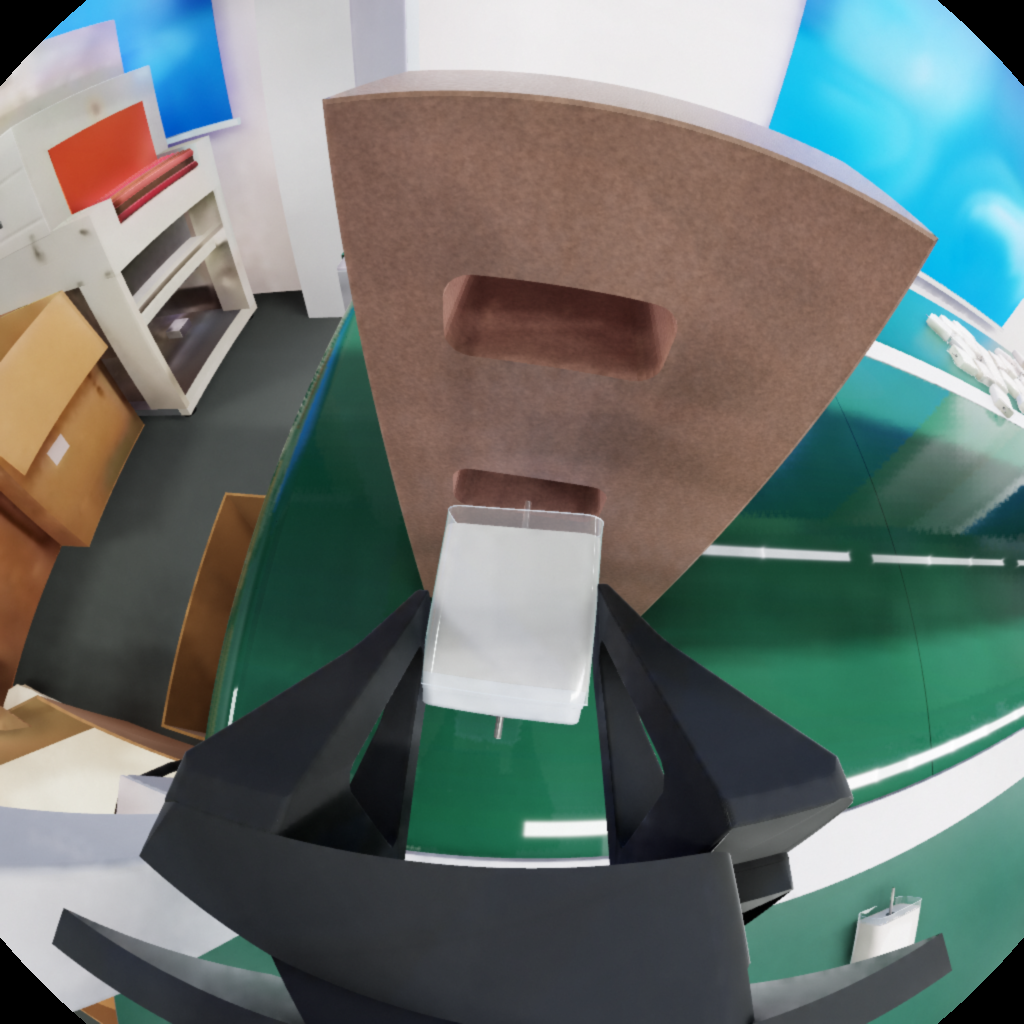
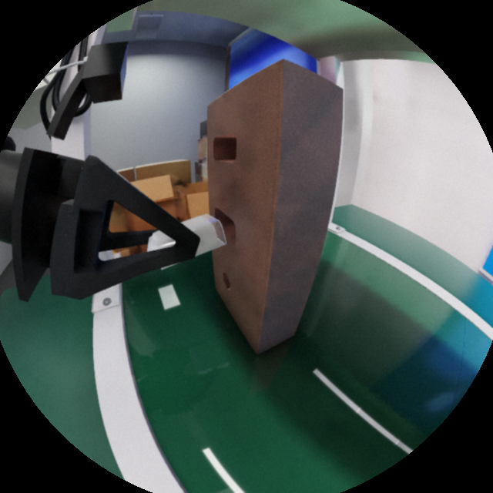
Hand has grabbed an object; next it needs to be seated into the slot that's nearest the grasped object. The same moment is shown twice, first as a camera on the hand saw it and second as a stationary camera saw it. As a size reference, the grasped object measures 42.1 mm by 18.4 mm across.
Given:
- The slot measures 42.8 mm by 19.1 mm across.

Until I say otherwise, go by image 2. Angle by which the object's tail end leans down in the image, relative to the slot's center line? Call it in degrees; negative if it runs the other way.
+8

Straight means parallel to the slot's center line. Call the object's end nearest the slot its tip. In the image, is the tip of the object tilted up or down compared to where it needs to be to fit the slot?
up

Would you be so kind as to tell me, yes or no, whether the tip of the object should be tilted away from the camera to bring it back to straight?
Yes

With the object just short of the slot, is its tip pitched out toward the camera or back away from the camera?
Out toward the camera

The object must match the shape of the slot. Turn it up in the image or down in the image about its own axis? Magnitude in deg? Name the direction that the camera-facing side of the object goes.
down, 10°

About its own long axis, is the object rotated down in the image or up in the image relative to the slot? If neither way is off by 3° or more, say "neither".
up

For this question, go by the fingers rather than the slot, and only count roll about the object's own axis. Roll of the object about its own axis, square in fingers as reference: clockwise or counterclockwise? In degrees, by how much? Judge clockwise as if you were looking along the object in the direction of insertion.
counterclockwise, 7°

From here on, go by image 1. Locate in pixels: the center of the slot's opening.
(528, 496)

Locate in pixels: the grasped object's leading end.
(528, 501)

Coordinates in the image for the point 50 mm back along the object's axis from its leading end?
(504, 684)

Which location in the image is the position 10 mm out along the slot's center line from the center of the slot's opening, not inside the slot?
(524, 527)

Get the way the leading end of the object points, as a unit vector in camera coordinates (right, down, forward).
[0.13, -0.92, 0.37]

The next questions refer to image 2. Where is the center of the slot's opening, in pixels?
(224, 224)

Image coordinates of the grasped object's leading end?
(222, 225)

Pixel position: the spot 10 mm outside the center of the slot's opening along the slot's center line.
(211, 227)

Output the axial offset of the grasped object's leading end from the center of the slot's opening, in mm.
2 mm

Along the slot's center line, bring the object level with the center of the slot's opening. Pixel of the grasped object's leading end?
(224, 224)

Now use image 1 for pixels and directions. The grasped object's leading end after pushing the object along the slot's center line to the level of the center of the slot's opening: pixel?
(529, 496)

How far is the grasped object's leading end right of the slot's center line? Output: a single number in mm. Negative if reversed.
0

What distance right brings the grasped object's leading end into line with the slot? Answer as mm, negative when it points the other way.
0
